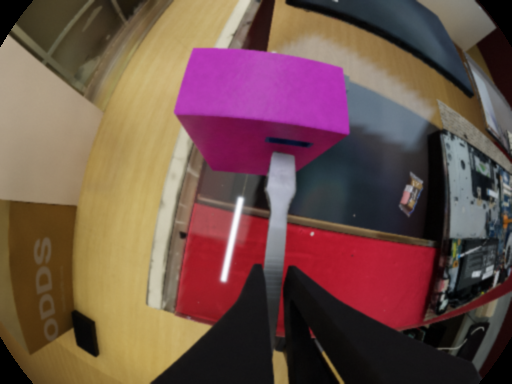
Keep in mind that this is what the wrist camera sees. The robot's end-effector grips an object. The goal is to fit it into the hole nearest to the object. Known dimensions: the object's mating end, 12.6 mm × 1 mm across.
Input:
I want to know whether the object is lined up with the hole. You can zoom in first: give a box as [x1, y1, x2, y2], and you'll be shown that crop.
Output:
[230, 130, 360, 260]
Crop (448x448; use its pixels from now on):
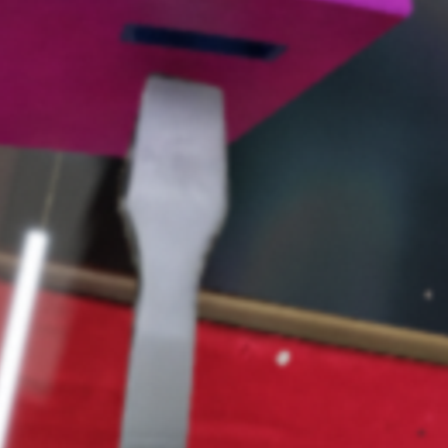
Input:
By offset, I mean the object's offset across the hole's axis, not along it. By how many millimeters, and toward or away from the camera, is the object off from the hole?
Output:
6.5 mm away from the camera.
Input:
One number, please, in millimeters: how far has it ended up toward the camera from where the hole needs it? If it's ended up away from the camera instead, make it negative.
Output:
-6.5 mm
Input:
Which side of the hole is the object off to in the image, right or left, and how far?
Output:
Left, 2.2 mm
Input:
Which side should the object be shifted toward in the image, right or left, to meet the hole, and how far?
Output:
Right, 2.2 mm
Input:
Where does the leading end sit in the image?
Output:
[184, 75]
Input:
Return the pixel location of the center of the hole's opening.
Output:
[203, 42]
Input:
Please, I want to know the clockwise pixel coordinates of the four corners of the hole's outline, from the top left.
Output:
[136, 25], [278, 45], [263, 59], [130, 41]
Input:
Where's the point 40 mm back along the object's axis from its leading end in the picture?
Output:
[160, 389]
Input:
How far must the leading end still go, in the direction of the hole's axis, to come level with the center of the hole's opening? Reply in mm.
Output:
2.3 mm
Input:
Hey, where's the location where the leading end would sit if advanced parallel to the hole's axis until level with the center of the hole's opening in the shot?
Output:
[185, 58]
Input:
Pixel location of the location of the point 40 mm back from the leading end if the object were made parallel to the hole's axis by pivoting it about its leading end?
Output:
[160, 388]
